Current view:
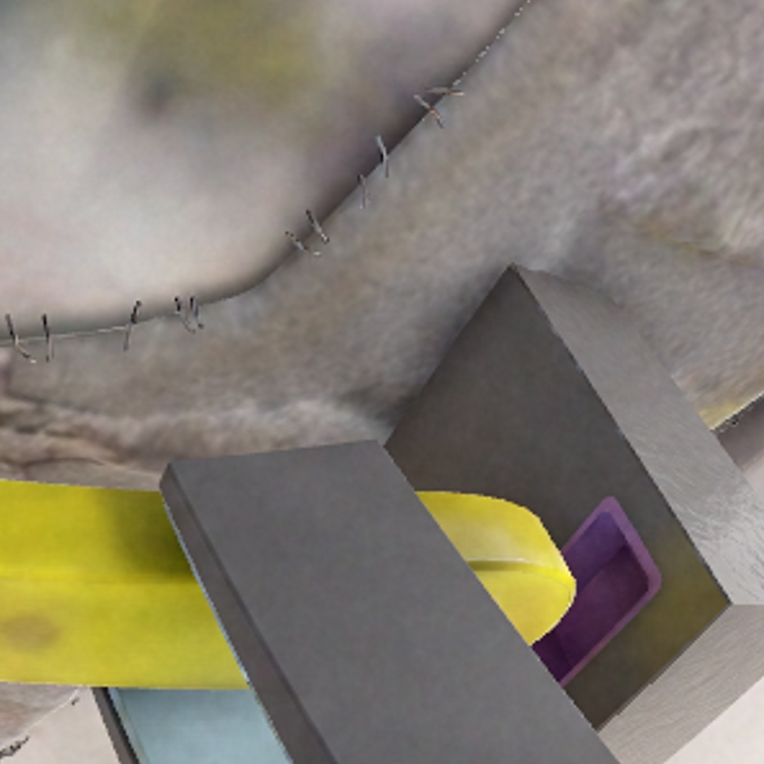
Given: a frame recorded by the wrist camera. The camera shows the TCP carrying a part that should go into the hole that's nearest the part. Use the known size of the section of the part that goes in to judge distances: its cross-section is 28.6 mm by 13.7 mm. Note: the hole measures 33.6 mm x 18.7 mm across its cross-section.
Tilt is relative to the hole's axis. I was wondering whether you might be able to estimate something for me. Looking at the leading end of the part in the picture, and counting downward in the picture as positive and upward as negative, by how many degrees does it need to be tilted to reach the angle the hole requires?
+6°
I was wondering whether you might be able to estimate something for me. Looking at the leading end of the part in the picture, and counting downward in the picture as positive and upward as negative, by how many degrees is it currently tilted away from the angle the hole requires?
-6°
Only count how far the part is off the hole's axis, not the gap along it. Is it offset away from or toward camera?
Toward
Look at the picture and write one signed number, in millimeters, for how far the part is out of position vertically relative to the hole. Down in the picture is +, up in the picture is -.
-3 mm
